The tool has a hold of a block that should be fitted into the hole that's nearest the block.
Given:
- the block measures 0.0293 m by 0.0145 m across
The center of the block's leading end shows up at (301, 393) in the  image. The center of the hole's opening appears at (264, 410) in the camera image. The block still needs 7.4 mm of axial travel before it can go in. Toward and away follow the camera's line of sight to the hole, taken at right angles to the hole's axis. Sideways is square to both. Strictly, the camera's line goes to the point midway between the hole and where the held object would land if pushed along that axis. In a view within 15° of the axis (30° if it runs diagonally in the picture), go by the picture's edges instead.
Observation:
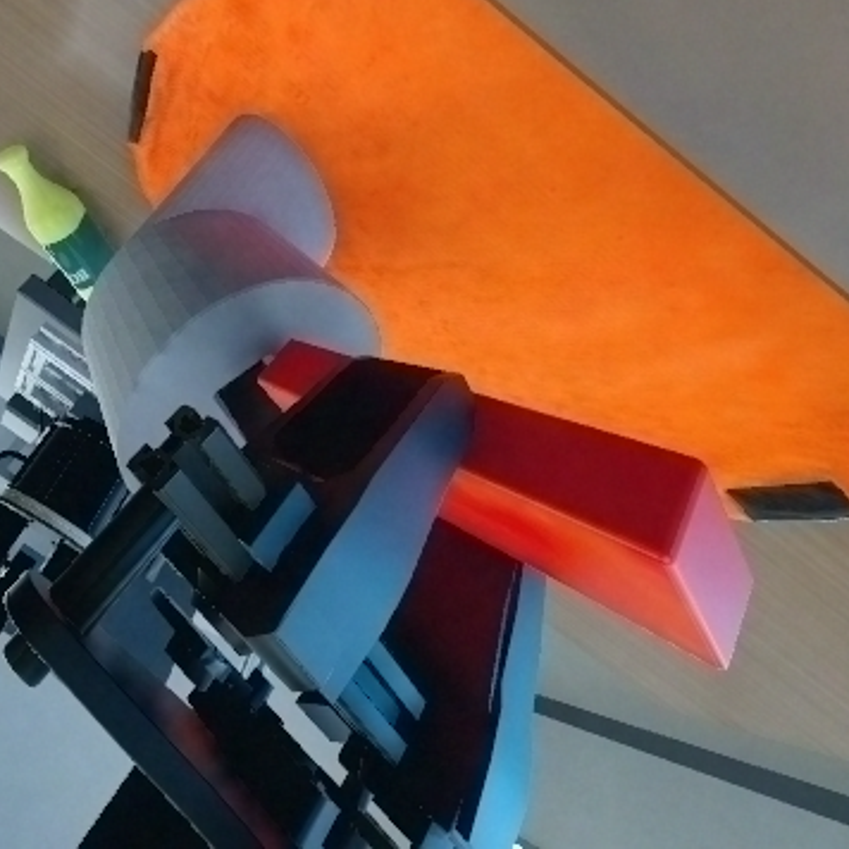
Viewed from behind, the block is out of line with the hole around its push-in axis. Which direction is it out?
Counterclockwise
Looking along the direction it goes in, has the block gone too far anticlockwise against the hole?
Yes
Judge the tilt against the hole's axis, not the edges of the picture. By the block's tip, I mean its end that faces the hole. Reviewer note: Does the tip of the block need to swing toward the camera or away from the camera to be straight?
The tip needs to swing 14° toward the camera.
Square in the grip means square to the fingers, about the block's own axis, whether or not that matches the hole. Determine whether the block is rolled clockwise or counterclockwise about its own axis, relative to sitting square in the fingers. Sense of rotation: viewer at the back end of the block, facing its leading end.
counterclockwise
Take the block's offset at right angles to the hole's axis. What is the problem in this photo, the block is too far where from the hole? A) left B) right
B
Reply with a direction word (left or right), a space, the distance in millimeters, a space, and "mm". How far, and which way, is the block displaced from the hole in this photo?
right 10.8 mm
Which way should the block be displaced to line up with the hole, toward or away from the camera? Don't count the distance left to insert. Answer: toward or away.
away
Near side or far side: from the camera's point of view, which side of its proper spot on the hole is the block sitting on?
Near side
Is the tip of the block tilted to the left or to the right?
The tip is tilted to the left.
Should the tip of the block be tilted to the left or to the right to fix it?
The tip should be tilted to the right.
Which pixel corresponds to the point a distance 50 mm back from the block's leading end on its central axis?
(468, 464)
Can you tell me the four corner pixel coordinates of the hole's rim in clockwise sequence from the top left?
(211, 395), (270, 352), (310, 422), (259, 461)
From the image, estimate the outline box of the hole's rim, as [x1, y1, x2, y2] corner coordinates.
[211, 352, 310, 461]
